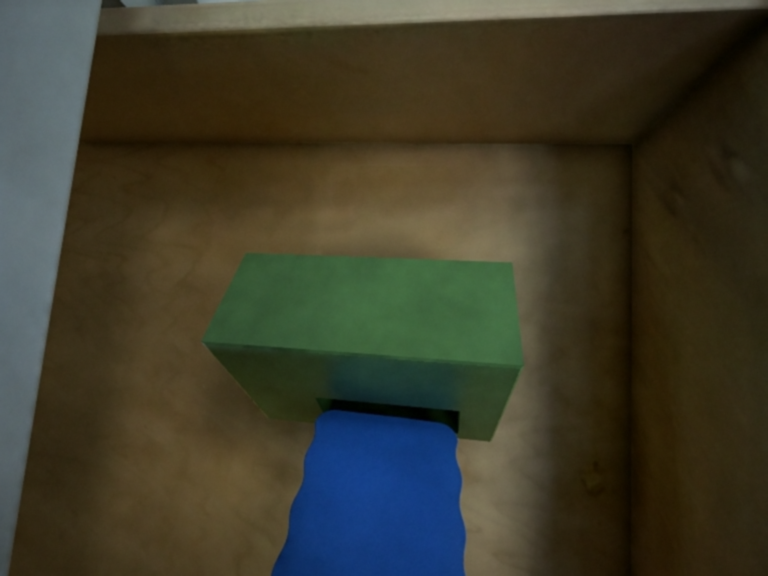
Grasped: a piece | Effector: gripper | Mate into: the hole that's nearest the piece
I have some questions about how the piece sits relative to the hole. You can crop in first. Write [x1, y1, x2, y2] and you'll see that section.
[280, 326, 530, 576]
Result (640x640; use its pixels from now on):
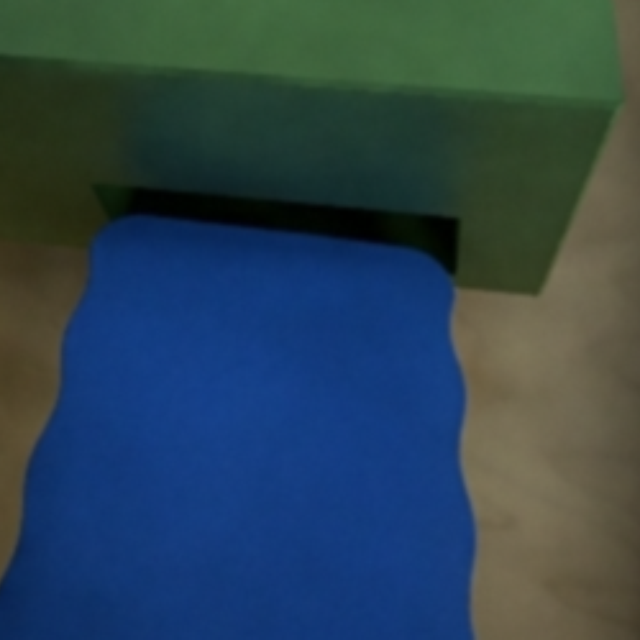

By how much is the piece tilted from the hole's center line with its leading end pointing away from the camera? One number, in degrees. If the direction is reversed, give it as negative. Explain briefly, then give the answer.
If it were straight, the piece would be seen about 72° from end-on
It's seen about 55° from end-on
Its tail end leans 72 - 55 = 17° closer to the camera, so its leading end points farther from the camera
Final answer: +17

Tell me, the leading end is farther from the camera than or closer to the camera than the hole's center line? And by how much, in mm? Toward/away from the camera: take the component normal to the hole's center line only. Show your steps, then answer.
Leading end at x=273, y=273, hole at x=278, y=230
Gap along the axis ≈ 4.6 mm
Pushed straight in, it lands at x=276, y=243
Its miss has a component of 13.0 px farther from the camera
Scale that way ≈ 2.32 px/mm
Offset = 13.0 / 2.32 = 5.6 mm
Final answer: Farther, 5.6 mm

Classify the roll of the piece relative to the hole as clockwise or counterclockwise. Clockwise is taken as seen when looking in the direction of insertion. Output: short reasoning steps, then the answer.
Across its leading end, its midline runs from x=121, y=253 to x=426, y=294
Matched to the hole, that would run from x=123, y=264 to x=428, y=282
So it's rolled about 7° clockwise
Final answer: Clockwise

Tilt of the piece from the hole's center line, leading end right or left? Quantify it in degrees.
Left, 1 degree
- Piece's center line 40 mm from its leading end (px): x=240, y=568
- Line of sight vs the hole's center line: 70 degrees
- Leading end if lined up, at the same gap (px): x=274, y=261
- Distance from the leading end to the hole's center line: 5.6 mm
